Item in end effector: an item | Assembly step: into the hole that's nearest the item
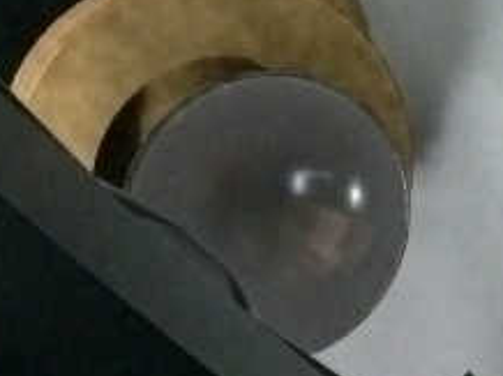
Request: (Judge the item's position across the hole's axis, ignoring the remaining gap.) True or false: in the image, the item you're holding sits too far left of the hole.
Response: False

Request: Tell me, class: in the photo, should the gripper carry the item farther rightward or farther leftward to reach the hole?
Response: It should carry it farther leftward.

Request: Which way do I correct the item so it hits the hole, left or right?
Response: left

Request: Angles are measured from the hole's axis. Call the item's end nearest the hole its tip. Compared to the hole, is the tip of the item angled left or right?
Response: Right.

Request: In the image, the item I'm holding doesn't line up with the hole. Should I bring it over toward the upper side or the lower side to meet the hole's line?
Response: upper

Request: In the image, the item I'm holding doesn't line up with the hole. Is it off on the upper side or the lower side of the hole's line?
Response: lower

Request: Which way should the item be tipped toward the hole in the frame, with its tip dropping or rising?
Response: rising
